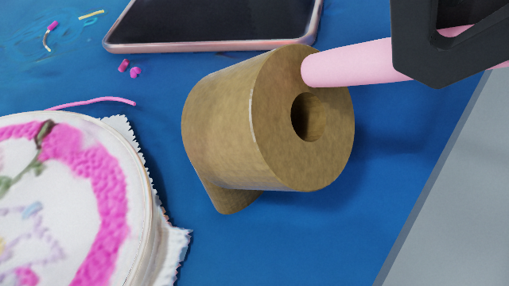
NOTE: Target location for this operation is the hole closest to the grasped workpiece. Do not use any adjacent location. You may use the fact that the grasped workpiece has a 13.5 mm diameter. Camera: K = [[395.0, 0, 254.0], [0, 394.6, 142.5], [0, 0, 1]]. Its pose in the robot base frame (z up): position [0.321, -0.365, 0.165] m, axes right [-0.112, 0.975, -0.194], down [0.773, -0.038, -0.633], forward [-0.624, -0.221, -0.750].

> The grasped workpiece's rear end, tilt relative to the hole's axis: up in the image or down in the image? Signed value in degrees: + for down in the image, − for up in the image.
+6
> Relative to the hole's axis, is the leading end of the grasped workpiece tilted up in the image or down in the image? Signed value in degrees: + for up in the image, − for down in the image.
+6
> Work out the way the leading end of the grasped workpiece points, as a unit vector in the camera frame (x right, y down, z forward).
[-0.70, -0.02, 0.71]
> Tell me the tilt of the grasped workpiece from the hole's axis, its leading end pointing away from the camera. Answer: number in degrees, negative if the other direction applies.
-5
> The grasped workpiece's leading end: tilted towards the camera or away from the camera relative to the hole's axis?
towards
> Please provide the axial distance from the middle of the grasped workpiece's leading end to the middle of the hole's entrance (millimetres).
3.7
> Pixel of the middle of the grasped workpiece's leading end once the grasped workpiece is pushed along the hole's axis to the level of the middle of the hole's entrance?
(302, 73)
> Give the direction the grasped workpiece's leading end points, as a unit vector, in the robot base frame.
[-0.38, -0.84, -0.39]
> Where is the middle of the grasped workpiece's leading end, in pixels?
(309, 71)
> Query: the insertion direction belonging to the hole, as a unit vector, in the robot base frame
[-0.37, -0.78, -0.51]
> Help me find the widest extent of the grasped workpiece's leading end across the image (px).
33
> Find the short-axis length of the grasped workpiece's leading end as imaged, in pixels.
20
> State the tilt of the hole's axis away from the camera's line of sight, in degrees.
47
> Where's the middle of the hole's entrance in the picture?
(308, 117)
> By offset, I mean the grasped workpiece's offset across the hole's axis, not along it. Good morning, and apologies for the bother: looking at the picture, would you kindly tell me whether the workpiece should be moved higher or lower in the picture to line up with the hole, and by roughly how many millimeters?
Lower, by 16.1 mm
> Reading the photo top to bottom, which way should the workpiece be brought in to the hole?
Toward the bottom
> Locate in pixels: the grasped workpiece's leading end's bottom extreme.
(311, 87)
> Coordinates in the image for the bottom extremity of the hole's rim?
(314, 141)
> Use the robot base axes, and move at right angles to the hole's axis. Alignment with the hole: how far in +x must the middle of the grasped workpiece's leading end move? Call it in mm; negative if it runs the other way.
+11.8
